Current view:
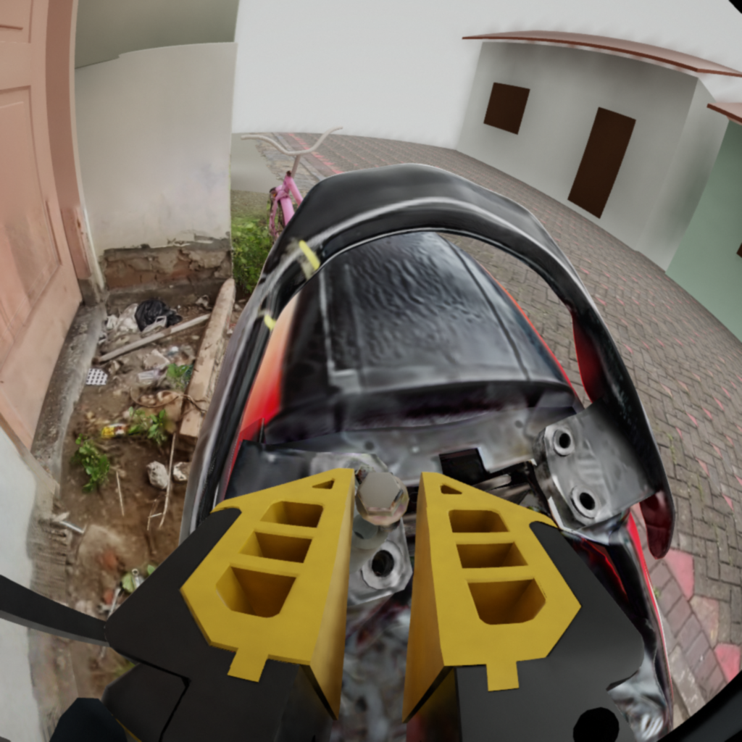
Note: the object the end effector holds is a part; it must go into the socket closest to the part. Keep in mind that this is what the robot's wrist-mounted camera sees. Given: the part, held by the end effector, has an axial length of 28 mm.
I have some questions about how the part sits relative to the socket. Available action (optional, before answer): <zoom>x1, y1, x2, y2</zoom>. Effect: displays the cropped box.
<zoom>330, 430, 470, 570</zoom>
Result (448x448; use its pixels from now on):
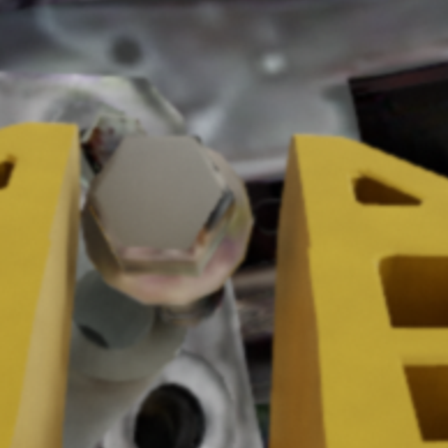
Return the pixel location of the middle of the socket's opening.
(112, 307)
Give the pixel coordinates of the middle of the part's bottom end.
(188, 294)
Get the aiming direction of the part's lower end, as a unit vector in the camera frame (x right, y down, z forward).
[0.12, 0.63, 0.77]
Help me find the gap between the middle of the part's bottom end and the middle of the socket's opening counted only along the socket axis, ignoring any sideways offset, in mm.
1.9 mm
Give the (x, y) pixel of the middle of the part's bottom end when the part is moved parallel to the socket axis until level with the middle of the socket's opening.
(182, 301)
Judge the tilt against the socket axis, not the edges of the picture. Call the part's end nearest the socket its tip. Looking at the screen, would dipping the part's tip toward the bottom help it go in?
Yes
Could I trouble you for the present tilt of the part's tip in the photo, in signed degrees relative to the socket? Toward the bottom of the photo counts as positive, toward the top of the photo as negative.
-6°
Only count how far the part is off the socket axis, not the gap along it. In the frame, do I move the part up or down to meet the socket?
down
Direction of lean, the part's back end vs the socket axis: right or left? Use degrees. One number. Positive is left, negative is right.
21
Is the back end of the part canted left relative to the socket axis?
yes
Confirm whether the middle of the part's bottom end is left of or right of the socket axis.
right
